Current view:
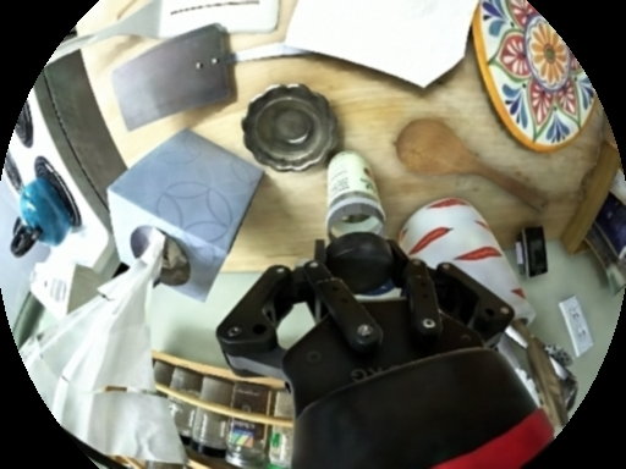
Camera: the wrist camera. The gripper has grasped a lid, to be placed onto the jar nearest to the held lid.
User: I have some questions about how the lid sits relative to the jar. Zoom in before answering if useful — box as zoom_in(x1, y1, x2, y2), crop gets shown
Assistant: zoom_in(300, 170, 430, 300)
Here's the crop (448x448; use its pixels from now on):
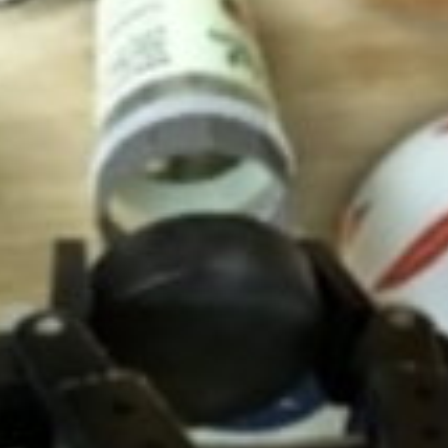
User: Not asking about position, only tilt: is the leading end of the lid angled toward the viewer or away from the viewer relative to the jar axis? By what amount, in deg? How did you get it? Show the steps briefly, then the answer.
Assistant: Leading end at (195, 304)
10 mm back along its center line: (201, 339)
If it were straight, that would be at (198, 342)
The difference has a component of 2.2 px toward the viewer
At about 2.85 px/mm, that's 2.2 / 2.85 = 0.8 mm
Its rear end leans asin(0.8 / 10) = 5° that way, so its leading end points away from the viewer
So: away, 5°
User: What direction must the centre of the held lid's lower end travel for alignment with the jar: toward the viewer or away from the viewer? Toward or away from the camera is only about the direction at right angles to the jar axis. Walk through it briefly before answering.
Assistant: Leading end at (195, 304), jar at (197, 225)
Gap along the axis ≈ 14.8 mm
Pushed straight on, it lands at (190, 253)
Its miss has a component of 27.4 px away from the viewer
Scale that way ≈ 3.1 px/mm
Offset = 27.4 / 3.1 = 8.8 mm
So: toward
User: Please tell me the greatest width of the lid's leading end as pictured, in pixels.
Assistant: 236 px
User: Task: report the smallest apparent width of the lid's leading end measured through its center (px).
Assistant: 164 px
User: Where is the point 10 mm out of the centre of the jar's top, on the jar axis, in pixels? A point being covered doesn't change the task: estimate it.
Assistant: (201, 259)
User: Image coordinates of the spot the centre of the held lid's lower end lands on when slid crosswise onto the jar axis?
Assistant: (203, 276)
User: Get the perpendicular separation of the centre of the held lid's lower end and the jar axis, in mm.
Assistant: 9.1 mm
